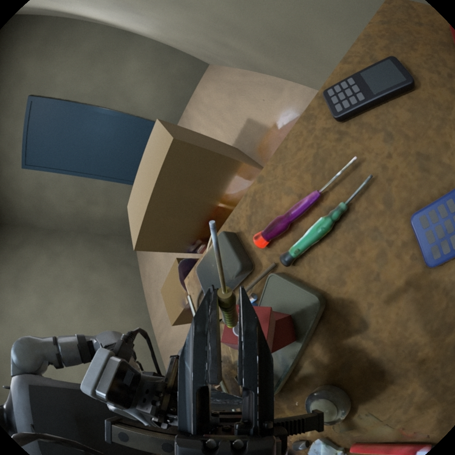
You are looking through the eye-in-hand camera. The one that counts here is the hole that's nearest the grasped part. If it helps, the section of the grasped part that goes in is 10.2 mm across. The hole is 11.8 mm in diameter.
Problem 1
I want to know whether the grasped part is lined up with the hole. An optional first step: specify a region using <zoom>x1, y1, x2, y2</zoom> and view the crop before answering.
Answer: <zoom>180, 280, 280, 380</zoom>
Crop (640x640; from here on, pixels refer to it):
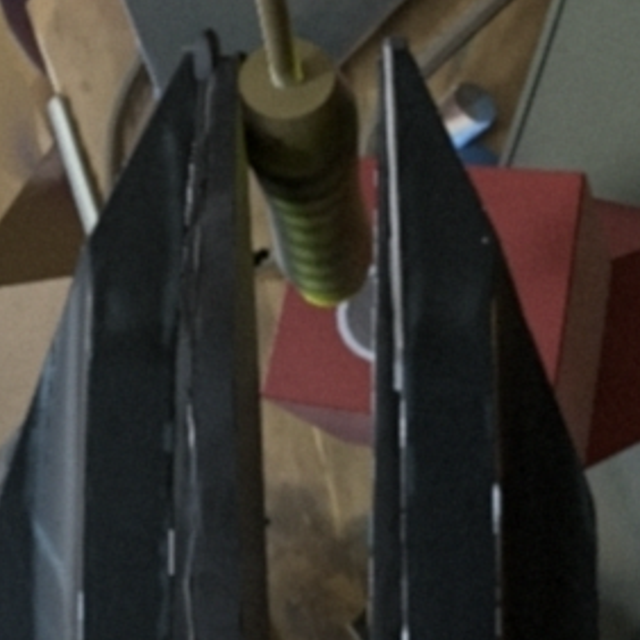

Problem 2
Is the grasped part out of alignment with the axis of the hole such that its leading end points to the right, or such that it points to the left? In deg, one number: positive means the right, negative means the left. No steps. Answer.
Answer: -9.7

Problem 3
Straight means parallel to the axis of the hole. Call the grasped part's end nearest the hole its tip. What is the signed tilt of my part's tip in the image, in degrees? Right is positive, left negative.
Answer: -9.7°

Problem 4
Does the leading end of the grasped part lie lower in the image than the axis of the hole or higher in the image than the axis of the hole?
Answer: lower

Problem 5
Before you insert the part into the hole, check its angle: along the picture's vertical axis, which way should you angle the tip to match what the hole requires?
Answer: Up
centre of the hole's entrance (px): [389, 311]
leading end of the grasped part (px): [331, 272]
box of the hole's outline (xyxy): [344, 268, 434, 355]
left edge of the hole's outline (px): [344, 315]
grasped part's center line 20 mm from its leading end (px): [312, 189]
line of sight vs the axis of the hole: 18.9°
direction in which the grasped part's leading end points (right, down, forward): [0.11, 0.77, 0.63]
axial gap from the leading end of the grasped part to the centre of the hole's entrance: 31.5 mm
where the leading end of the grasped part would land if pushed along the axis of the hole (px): [395, 334]
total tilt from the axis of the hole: 12.7°
